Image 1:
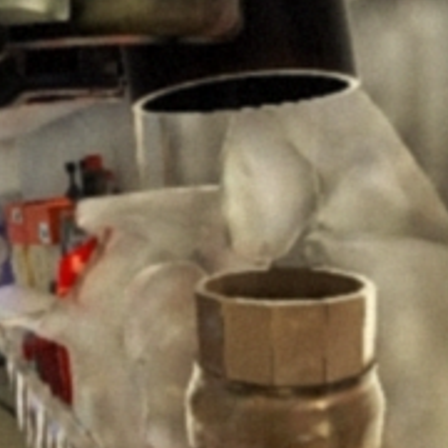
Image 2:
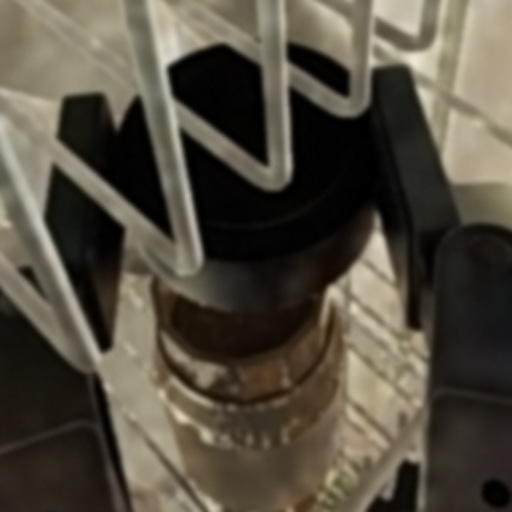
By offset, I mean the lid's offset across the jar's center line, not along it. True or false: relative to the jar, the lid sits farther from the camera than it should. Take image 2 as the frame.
False

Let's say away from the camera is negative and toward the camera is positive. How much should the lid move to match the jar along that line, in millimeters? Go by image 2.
-6 mm

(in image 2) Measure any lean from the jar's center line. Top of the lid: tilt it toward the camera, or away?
Away

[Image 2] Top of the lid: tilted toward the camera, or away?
Toward

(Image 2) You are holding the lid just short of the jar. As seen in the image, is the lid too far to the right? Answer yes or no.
Yes
